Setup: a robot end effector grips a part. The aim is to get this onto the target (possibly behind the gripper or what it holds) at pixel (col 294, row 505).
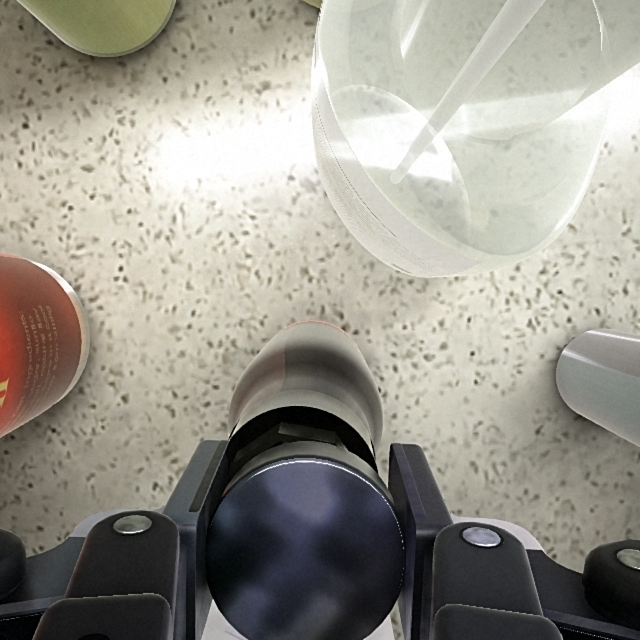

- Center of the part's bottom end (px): (307, 531)
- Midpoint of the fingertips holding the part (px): (309, 488)
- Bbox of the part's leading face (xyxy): [215, 439, 398, 621]
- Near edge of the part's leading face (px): (316, 440)
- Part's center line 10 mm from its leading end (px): (305, 552)
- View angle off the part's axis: 20°
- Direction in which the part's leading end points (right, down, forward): [0.01, -0.02, 1.00]
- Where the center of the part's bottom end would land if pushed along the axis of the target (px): (307, 524)
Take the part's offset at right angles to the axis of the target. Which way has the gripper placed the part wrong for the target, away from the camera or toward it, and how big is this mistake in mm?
Away from the camera, 3.3 mm.
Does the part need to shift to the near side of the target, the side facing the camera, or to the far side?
near
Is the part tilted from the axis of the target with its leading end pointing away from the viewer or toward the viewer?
Away
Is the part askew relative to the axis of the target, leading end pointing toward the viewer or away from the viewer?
Away
